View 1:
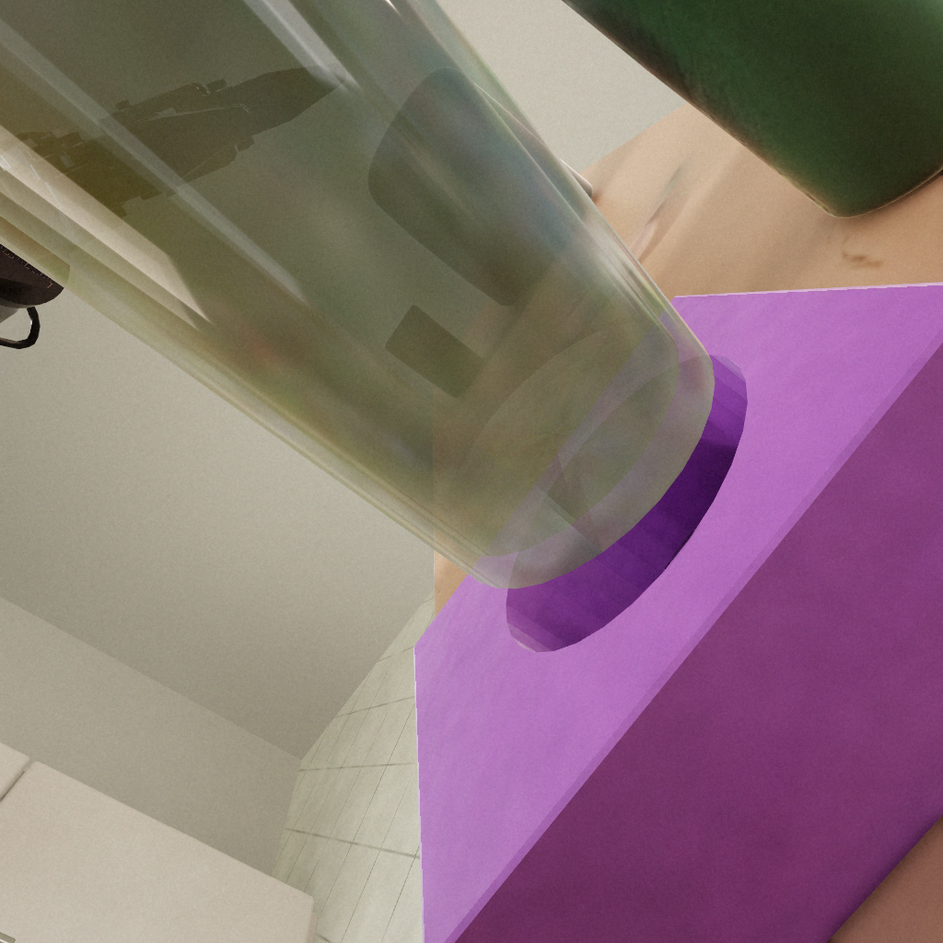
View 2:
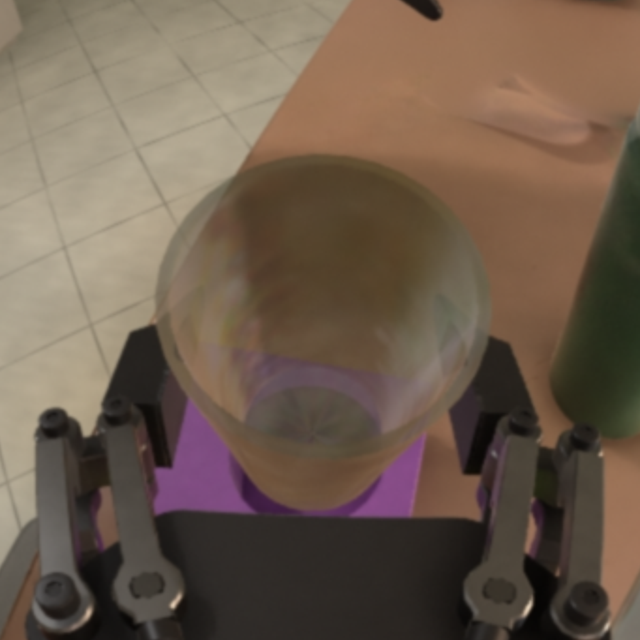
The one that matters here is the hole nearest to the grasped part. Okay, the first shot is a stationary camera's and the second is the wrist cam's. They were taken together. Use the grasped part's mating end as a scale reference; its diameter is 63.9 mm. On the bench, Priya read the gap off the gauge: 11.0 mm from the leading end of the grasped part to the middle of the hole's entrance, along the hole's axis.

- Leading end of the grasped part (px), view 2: (312, 436)
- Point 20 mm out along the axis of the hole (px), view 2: (302, 432)
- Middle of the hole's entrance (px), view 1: (610, 496)
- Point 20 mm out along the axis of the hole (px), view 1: (529, 438)
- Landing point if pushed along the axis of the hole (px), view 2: (314, 447)
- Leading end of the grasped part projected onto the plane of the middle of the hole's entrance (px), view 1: (613, 481)
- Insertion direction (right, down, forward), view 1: [0.81, 0.55, 0.21]
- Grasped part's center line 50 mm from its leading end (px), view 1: (379, 268)
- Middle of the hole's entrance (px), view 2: (306, 453)

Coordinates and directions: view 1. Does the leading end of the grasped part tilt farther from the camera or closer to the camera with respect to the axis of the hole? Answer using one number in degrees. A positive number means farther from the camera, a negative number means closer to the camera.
12

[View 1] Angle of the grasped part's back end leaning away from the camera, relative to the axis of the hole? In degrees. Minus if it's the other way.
-12

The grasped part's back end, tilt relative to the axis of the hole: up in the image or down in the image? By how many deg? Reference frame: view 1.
Up, 7°

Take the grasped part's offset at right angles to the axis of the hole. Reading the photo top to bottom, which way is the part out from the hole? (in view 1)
Toward the top

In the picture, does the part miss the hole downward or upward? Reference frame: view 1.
It misses upward in the picture.

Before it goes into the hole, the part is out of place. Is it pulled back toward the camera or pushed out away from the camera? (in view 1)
Pushed out
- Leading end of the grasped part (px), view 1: (570, 451)
